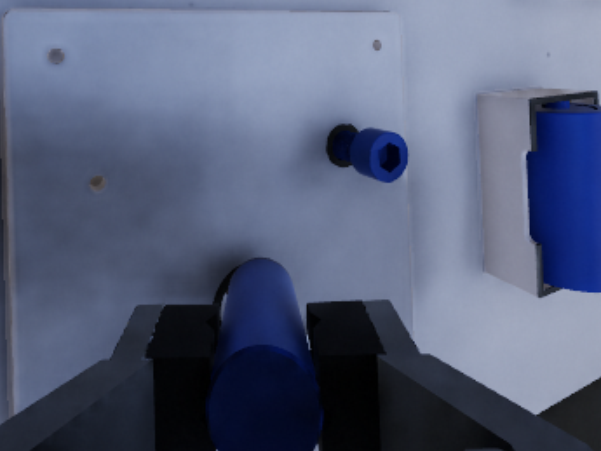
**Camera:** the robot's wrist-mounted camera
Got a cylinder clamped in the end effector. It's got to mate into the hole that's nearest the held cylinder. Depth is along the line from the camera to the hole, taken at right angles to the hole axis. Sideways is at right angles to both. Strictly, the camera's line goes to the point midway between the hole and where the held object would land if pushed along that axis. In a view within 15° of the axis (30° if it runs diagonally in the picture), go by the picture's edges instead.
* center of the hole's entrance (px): [250, 305]
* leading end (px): [261, 292]
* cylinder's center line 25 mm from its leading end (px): [262, 334]
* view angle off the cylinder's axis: 17°
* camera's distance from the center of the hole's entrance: 13.4 cm
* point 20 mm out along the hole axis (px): [290, 350]
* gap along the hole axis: 6.9 mm
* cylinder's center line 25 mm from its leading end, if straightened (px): [319, 352]
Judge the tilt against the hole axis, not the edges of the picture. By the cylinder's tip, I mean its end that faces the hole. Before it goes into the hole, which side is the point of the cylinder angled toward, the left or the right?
It's angled toward the right.
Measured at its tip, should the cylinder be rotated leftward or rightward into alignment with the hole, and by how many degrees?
Leftward, 13°
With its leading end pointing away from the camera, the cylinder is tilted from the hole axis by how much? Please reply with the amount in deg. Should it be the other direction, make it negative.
26
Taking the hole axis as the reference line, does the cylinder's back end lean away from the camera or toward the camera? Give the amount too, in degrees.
toward, 26°
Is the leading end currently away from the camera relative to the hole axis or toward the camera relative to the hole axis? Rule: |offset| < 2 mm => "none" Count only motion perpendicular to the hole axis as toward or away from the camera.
toward
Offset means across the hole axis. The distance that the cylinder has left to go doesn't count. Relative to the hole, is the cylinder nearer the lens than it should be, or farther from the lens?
Nearer
